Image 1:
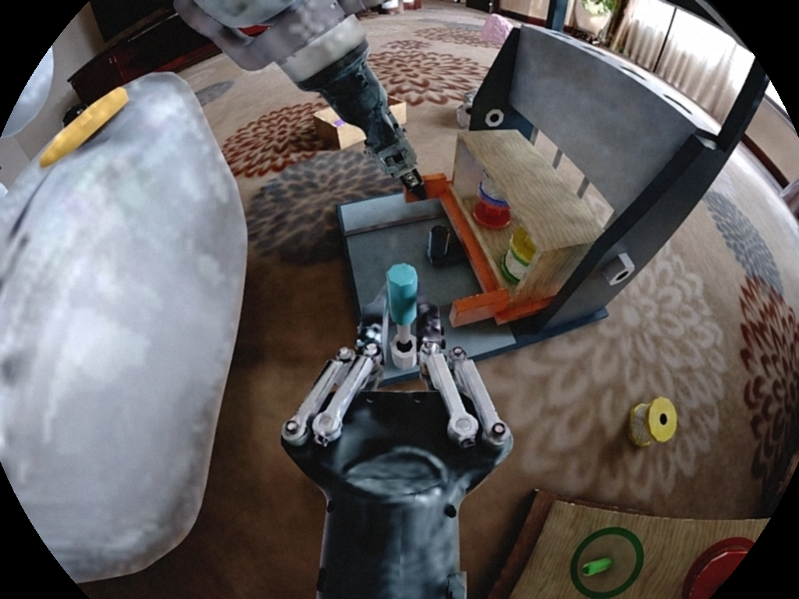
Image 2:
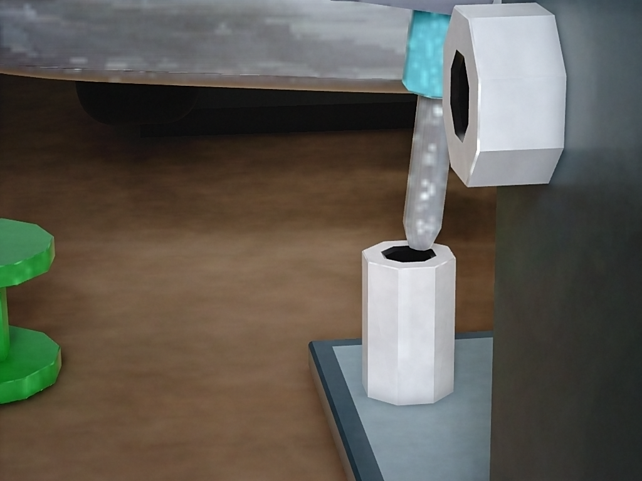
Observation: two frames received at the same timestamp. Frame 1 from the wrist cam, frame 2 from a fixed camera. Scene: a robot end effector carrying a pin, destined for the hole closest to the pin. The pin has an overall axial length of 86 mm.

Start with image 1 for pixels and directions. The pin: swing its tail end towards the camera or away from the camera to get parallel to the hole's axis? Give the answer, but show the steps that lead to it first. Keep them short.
If it were straight, the pin would be seen about 21° from end-on
It's seen about 27° from end-on
Its tail end leans 27 - 21 = 6° away from the camera, so its leading end points towards the camera
=> Towards

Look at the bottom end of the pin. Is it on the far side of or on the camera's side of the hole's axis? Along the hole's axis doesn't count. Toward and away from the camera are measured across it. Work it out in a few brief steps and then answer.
Image 1: leading end at (404, 341), hole at (404, 345)
Image 2: leading end at (419, 247), hole at (408, 253)
Let g be the gap along the axis, d the offset away from image 1's camera, and s the offset to the right in image 1
s ≈ -0.1 mm
In image 1 it looks 3.0 mm out along the axis: 0.35 g + 0.94 d = 3.0
In image 2 it looks 1.6 mm out along the axis: 0.95 g - 0.01 d - 0.32 s = 1.6
Solving: g = 1.7 mm, d = 2.6 mm
=> Far side
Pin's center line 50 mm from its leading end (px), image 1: (402, 307)
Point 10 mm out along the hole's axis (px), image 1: (404, 340)
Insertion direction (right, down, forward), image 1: [0.03, 0.49, 0.87]
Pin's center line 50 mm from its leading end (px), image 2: (443, 50)
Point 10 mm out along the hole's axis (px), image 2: (408, 215)
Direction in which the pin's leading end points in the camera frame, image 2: [-0.10, 0.94, 0.31]
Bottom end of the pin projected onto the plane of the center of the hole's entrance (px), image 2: (419, 253)
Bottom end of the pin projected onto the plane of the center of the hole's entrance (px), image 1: (404, 342)
